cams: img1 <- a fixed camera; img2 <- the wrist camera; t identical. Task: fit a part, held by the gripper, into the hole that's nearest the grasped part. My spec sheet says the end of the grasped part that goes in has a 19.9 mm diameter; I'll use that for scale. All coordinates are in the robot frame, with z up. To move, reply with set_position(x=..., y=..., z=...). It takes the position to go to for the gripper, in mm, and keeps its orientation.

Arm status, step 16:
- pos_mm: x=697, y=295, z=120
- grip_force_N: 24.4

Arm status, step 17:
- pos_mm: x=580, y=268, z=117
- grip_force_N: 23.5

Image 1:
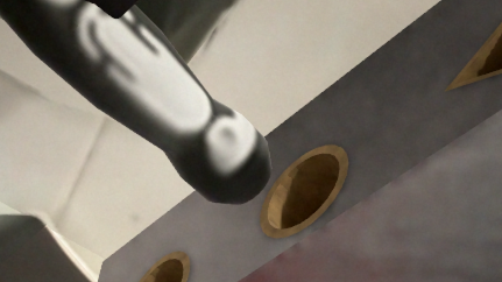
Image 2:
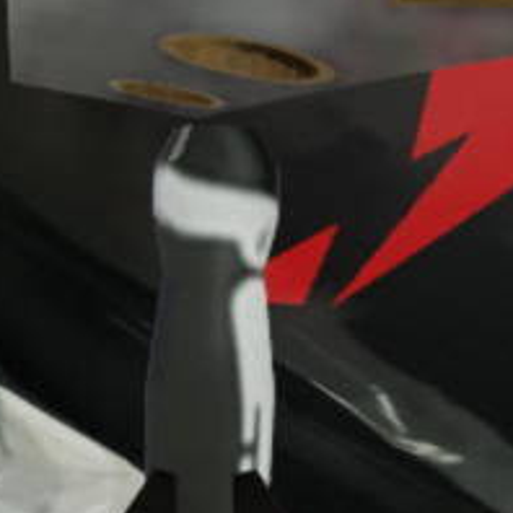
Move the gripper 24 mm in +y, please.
set_position(x=580, y=292, z=117)
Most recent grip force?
23.5 N
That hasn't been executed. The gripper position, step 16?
x=697, y=295, z=120
